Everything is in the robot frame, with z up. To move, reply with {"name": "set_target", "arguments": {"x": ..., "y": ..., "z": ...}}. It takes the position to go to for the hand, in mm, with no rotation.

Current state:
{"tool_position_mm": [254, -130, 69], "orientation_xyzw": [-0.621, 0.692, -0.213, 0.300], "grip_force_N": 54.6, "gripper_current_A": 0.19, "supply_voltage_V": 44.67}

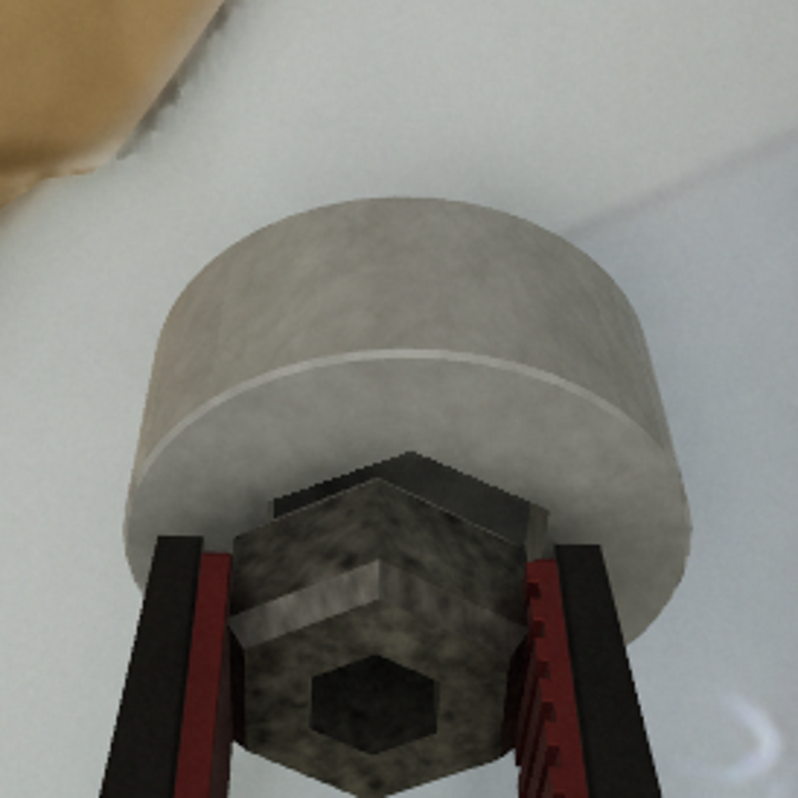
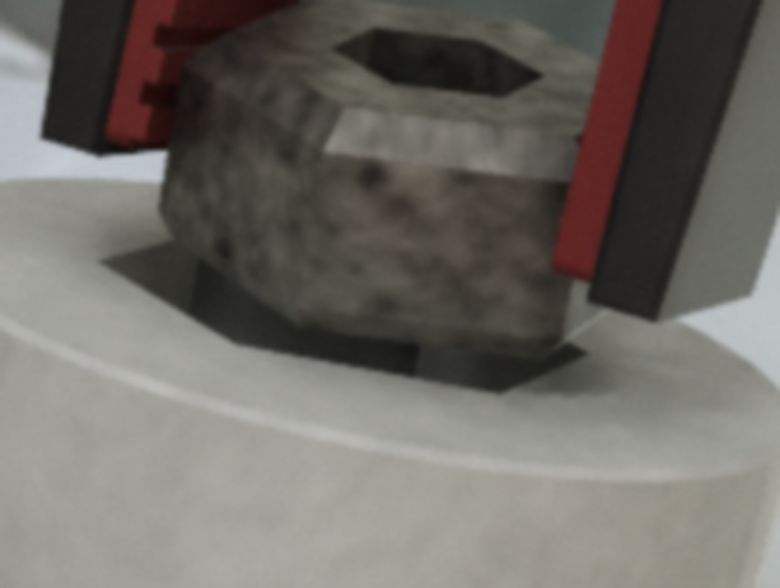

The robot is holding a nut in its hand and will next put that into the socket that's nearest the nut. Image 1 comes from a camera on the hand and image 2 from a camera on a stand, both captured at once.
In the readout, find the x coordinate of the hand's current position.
254 mm

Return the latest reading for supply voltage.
44.67 V
